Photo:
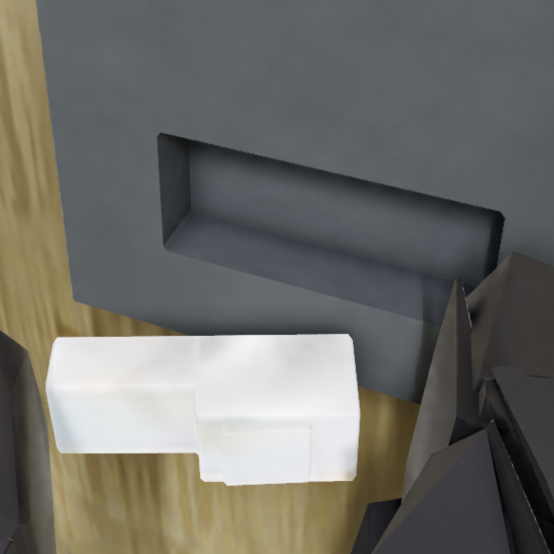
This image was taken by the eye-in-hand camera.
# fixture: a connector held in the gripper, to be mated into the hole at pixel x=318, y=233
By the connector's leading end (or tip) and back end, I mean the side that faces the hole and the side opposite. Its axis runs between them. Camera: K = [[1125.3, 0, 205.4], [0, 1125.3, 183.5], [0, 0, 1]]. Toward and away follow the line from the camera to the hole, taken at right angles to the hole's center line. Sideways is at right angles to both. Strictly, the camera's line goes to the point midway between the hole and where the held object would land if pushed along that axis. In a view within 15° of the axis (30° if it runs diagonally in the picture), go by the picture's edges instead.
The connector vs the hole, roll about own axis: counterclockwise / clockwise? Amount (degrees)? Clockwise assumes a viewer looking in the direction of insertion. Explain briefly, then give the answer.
Across its leading end, its midline runs from (60, 369) to (350, 366)
Matched to the hole, that would run from (59, 368) to (350, 367)
So it's rolled about 1° counterclockwise
Answer: Counterclockwise, 1°

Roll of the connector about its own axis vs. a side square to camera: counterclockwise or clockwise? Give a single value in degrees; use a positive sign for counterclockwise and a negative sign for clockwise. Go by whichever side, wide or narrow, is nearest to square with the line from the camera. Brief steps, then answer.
Across its leading end, its midline runs from (60, 369) to (350, 366)
Square to the camera, that would run from (59, 362) to (349, 373)
So it's rolled about 4° counterclockwise
Answer: +4

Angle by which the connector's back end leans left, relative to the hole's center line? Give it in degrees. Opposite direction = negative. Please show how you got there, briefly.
Leading end at (204, 368)
10 mm back along its center line: (200, 459)
If it were straight, that would be at (154, 448)
The difference has a component of 45.6 px right
At about 12.28 px/mm, that's 45.6 / 12.28 = 3.7 mm
Its back end leans asin(3.7 / 10) = 22° that way, so its leading end points left
Answer: -22

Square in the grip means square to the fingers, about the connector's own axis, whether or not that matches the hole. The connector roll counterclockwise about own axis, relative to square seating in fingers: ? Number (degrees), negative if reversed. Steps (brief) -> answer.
Across its leading end, its midline runs from (60, 369) to (350, 366)
Square in the fingers, that would run from (59, 367) to (350, 368)
So it's rolled about 1° counterclockwise
Answer: +1

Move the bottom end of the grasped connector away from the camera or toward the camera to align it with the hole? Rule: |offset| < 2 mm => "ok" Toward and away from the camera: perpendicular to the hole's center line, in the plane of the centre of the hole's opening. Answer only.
Toward

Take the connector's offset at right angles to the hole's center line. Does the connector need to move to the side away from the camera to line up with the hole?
No

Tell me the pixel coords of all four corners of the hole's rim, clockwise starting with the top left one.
(156, 131), (505, 212), (484, 338), (163, 250)

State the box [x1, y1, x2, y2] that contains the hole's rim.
[156, 131, 505, 338]

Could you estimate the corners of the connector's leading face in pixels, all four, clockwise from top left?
(53, 334), (352, 330), (348, 400), (66, 402)

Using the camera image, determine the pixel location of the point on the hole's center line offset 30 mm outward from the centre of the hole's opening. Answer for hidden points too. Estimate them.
(163, 495)

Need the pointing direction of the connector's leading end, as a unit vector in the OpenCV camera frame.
[0.03, -0.62, 0.79]

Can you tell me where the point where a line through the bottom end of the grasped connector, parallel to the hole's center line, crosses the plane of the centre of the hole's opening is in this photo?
(238, 313)
